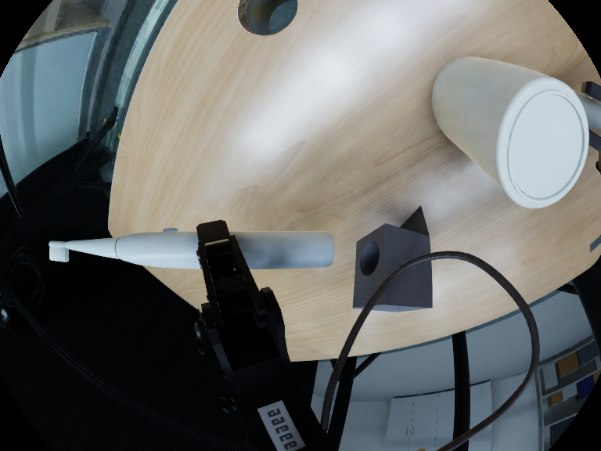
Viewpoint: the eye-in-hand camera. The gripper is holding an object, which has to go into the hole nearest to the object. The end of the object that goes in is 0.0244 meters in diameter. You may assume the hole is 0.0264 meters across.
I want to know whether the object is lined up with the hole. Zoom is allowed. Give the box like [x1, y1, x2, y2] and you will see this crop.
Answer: [180, 170, 390, 380]
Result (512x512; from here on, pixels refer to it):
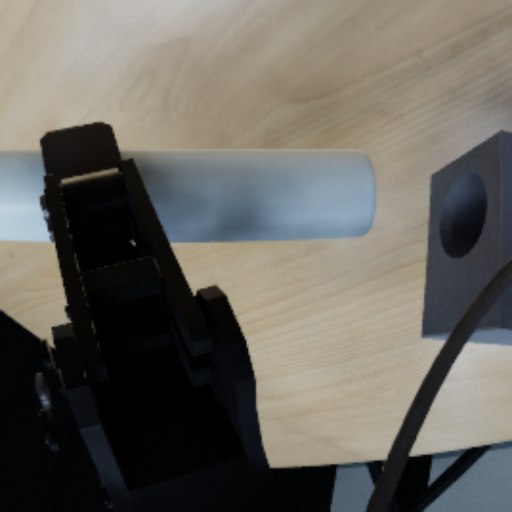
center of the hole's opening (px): [461, 214]
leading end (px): [363, 193]
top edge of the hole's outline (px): [470, 171]
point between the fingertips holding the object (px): [82, 175]
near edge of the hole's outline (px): [485, 219]
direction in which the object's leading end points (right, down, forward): [0.98, 0.00, 0.22]
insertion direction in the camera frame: [0.95, 0.23, 0.21]
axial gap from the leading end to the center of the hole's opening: 33.0 mm
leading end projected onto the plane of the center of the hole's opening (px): [464, 214]

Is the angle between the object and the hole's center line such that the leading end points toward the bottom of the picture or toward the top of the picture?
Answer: up

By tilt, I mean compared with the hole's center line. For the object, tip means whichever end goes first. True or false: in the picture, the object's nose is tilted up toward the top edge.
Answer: True

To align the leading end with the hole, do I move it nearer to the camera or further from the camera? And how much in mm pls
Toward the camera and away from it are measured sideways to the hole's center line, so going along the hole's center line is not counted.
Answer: 1.1 mm further

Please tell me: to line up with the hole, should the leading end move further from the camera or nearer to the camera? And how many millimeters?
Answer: 1.1 mm further
